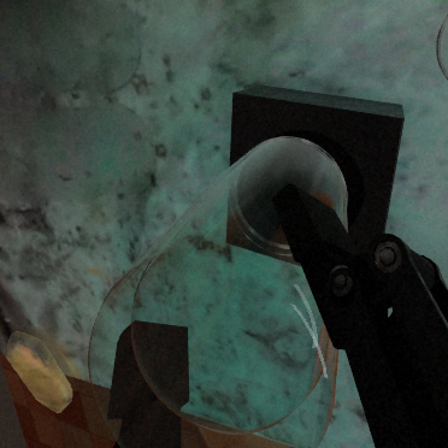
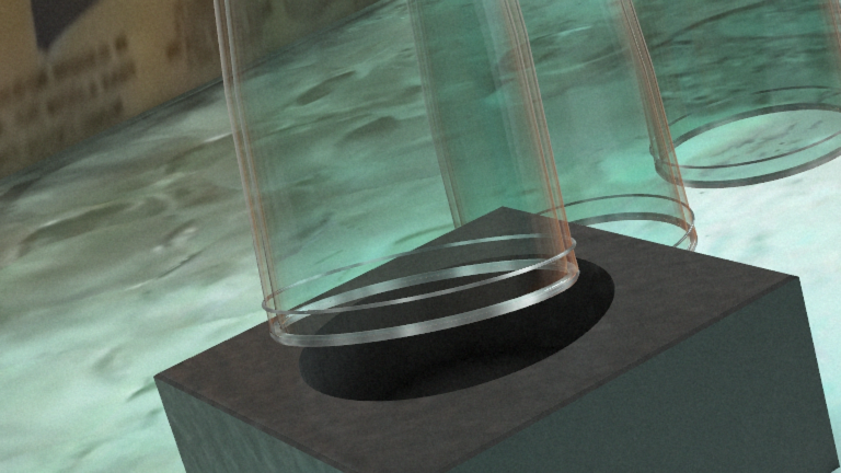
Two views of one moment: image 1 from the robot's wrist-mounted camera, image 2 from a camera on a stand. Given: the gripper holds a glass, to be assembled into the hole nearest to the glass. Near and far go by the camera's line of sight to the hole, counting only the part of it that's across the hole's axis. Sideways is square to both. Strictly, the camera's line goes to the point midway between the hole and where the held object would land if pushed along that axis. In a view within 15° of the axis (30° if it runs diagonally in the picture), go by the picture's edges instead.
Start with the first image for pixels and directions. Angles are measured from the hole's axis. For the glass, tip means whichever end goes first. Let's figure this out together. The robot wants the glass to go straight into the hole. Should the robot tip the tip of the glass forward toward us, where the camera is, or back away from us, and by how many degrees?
Forward toward us, 12 degrees.
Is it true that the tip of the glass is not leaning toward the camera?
Yes
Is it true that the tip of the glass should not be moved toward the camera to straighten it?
No
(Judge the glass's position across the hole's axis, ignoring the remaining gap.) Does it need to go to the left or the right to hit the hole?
right
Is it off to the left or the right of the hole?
left
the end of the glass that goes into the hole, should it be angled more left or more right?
right
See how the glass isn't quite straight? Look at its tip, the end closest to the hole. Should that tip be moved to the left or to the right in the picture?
Right
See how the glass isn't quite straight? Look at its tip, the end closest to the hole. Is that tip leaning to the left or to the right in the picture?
Left
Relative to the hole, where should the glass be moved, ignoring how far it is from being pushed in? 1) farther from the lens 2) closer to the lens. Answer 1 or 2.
2
